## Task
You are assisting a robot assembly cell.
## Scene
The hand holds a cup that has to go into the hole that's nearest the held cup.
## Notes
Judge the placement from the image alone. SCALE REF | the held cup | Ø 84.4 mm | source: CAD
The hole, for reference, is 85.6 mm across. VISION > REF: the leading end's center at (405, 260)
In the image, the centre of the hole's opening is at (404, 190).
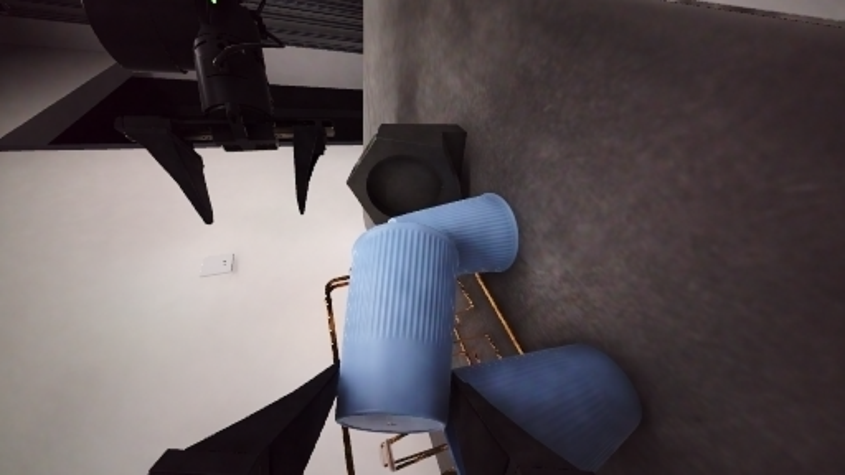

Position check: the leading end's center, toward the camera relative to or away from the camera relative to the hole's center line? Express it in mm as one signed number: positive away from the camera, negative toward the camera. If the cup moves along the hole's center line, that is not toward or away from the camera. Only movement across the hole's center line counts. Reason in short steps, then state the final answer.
Leading end at (405, 260), hole at (404, 190)
Gap along the axis ≈ 110.0 mm
Pushed straight in, it lands at (413, 186)
Its miss has a component of 6.0 px toward the camera
Scale that way ≈ 0.77 px/mm
Offset = 6.0 / 0.77 = 7.8 mm
So: -7.8
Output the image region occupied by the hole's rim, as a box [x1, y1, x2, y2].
[366, 155, 442, 220]
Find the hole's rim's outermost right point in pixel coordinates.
(442, 196)
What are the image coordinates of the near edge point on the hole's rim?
(408, 155)
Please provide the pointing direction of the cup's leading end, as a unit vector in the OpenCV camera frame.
[0.02, -0.71, 0.70]
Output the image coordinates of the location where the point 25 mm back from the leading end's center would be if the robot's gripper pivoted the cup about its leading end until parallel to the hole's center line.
(403, 286)
